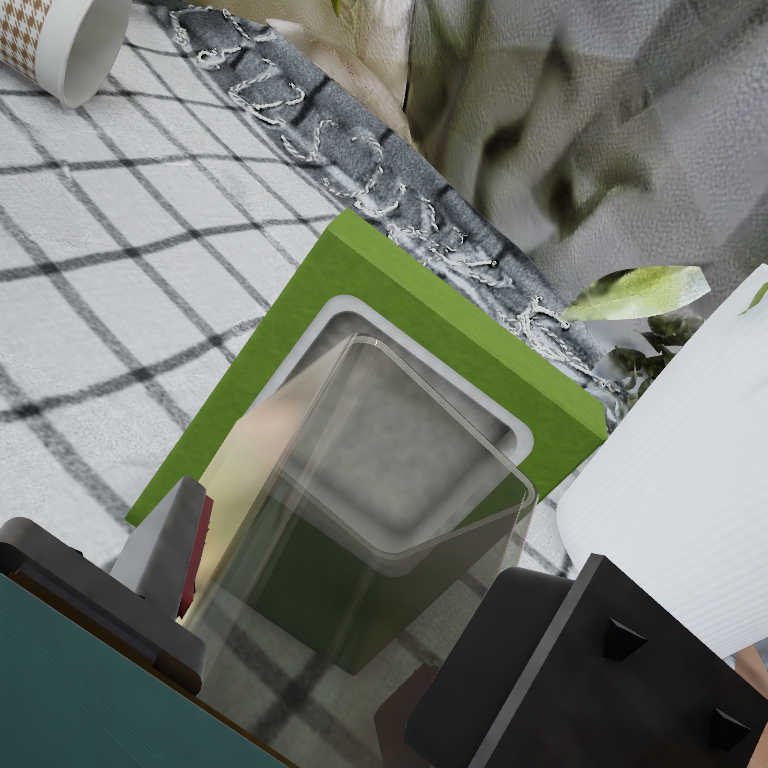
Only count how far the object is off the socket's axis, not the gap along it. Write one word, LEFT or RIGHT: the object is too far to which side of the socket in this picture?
RIGHT
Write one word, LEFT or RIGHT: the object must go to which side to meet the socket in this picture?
LEFT
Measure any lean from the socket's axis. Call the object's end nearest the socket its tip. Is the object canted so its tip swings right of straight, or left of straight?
Right
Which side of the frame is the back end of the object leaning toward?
Left
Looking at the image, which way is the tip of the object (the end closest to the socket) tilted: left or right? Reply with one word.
right
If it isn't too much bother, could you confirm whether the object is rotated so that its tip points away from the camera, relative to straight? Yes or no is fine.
No
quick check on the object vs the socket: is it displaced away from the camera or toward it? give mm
toward the camera, 10.6 mm
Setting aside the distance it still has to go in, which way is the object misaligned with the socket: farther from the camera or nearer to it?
Nearer
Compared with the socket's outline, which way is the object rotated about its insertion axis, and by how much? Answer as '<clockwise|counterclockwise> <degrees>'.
clockwise 10
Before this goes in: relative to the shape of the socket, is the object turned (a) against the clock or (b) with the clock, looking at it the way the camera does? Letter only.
b
